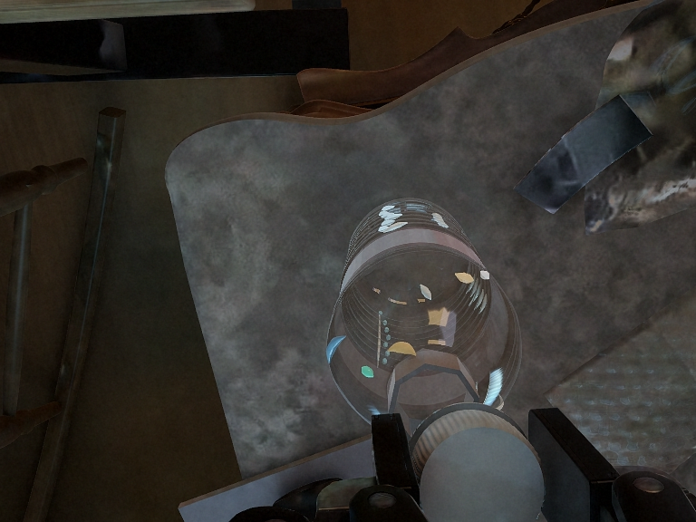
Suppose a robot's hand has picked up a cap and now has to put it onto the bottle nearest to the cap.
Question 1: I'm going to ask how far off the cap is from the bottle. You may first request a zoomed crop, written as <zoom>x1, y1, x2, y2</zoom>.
<zoom>280, 282, 520, 522</zoom>
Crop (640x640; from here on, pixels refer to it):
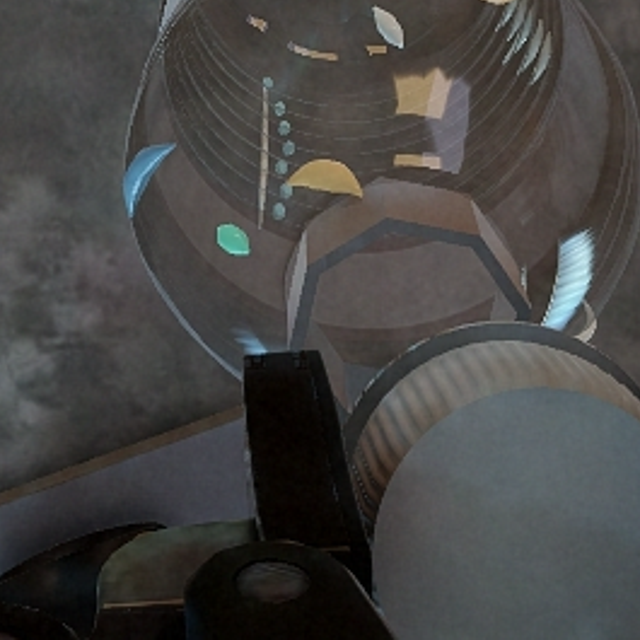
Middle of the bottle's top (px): (409, 331)
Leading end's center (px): (500, 492)
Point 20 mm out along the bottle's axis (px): (425, 426)
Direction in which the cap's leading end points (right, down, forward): [-0.02, -0.01, 1.00]
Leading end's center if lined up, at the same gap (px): (427, 439)
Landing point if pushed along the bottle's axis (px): (473, 378)
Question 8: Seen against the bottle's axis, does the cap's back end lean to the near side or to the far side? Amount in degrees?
10.7° to the near side
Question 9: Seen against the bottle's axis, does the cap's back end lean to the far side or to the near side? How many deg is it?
10.7° to the near side
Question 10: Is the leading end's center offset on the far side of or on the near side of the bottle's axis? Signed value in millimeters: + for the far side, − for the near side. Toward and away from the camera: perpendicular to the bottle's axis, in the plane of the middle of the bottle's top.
6.2
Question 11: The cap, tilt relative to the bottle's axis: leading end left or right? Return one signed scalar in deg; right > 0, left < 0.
-6.4
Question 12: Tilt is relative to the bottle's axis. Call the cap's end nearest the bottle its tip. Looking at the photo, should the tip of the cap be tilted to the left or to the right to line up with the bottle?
To the right.
